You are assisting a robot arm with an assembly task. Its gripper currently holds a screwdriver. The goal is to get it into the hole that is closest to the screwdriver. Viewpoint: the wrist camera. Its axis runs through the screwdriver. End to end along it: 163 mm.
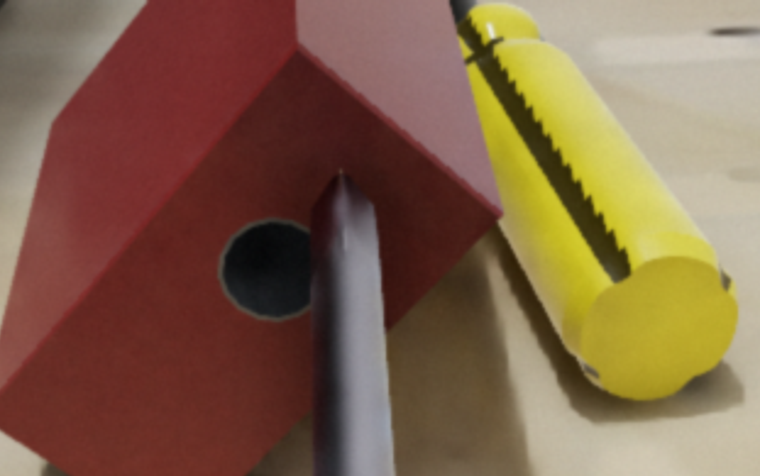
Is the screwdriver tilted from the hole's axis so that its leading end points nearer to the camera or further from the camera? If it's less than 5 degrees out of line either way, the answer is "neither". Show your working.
If it were straight, the screwdriver would be seen about 25° from end-on
It's seen about 28° from end-on
Its rear end leans 28 - 25 = 3° further from the camera, so its leading end points nearer to the camera
Answer: neither
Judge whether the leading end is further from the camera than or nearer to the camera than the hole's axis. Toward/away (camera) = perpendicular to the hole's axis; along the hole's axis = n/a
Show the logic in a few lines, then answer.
Leading end at (341, 175), hole at (275, 270)
Gap along the axis ≈ 0.9 mm
Pushed straight in, it lands at (340, 170)
Its miss has a component of 97.1 px nearer to the camera
Scale that way ≈ 12.47 px/mm
Offset = 97.1 / 12.47 = 7.8 mm
Answer: Nearer
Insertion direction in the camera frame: [-0.03, -0.62, 0.78]
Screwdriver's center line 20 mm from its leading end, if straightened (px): (353, 312)
